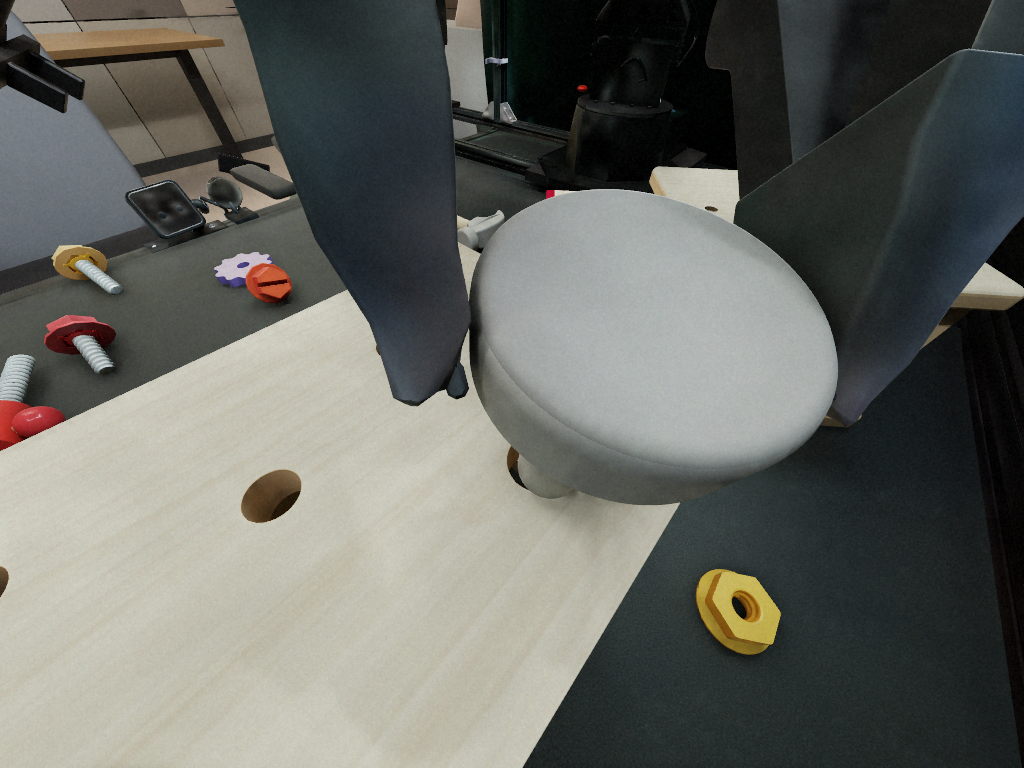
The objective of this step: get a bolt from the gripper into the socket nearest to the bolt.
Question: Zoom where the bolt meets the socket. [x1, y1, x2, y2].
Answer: [400, 180, 760, 540]
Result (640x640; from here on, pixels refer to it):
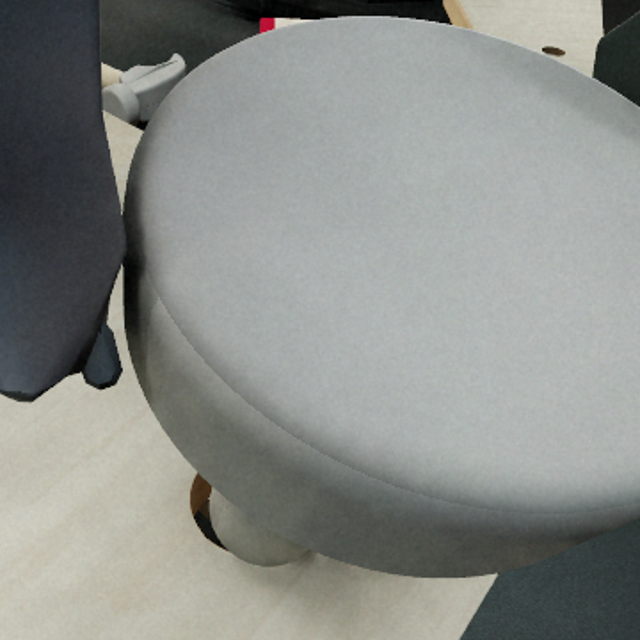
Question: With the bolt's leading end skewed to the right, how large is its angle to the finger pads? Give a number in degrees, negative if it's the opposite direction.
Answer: -1
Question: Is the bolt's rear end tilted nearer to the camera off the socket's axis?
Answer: yes
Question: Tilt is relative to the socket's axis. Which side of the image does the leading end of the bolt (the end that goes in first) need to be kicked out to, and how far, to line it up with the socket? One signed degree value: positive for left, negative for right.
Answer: -6°
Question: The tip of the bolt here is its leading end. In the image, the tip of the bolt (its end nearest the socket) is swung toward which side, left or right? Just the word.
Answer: left
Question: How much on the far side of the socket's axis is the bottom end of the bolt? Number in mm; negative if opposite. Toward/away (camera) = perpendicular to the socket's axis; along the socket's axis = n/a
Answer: -2.5
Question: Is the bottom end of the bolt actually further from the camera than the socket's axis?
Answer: no
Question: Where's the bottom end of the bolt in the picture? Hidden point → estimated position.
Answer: [264, 510]
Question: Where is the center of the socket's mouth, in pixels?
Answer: [248, 498]
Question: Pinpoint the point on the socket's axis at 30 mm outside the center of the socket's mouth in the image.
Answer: [273, 355]
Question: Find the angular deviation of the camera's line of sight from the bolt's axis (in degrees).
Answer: 20
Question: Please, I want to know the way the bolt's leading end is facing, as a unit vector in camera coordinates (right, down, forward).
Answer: [-0.08, 0.50, 0.86]
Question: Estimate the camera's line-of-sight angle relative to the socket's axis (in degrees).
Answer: 28
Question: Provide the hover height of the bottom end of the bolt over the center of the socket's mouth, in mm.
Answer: 2.7
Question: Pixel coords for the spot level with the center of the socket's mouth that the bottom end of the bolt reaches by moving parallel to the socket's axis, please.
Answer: [262, 519]
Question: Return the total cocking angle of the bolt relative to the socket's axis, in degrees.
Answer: 10
